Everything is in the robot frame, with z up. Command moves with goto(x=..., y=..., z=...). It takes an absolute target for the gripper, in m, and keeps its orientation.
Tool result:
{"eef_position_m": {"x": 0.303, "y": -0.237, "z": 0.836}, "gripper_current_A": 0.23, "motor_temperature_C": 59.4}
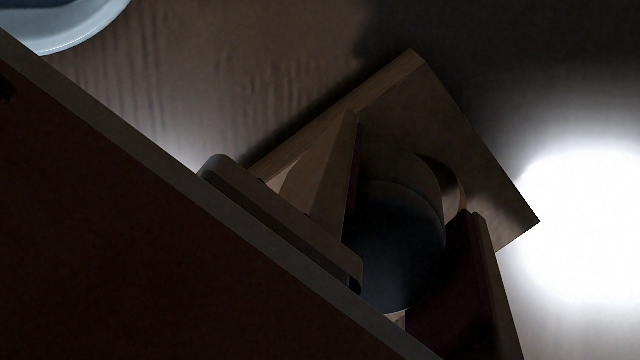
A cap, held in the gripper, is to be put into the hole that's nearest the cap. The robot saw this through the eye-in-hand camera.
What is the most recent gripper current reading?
0.23 A
